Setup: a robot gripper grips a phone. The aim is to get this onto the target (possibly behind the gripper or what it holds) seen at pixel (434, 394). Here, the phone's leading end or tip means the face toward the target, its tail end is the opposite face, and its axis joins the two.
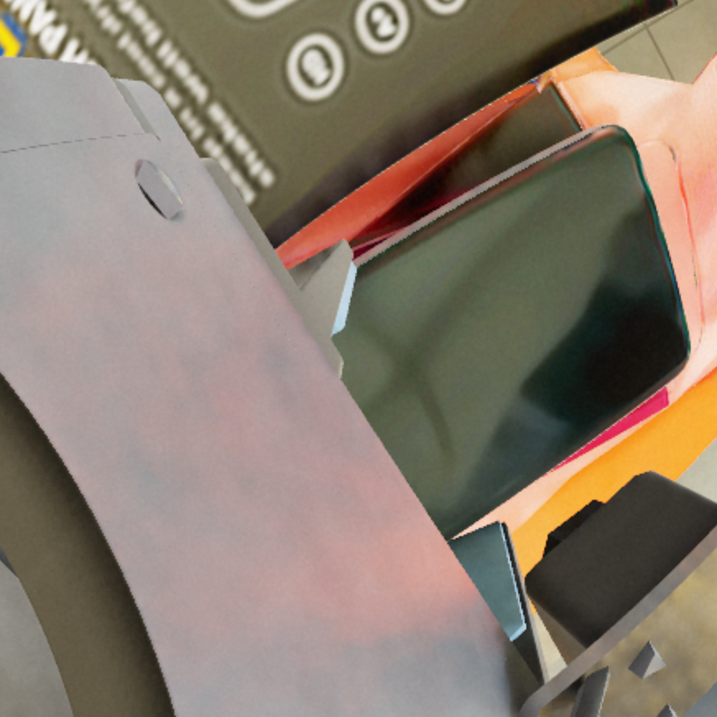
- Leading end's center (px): (448, 382)
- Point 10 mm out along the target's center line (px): (448, 406)
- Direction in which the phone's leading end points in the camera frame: [-0.35, -0.35, 0.87]
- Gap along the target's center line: 15 mm
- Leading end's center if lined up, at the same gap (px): (454, 412)
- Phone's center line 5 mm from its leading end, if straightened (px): (456, 389)
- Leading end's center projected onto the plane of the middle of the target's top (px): (428, 366)
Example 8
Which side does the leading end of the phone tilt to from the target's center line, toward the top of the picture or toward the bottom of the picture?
Down
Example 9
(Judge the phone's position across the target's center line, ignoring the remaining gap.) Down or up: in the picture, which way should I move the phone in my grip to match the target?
down
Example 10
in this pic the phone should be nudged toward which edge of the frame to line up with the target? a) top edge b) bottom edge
b
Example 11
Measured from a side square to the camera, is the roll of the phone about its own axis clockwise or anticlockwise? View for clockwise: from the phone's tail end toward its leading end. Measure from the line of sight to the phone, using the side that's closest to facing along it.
Clockwise
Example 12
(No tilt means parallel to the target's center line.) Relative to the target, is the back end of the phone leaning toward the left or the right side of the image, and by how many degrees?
Toward the right side, 2 degrees
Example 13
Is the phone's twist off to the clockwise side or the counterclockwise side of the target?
counterclockwise
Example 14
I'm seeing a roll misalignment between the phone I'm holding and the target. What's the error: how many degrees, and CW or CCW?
9° CCW
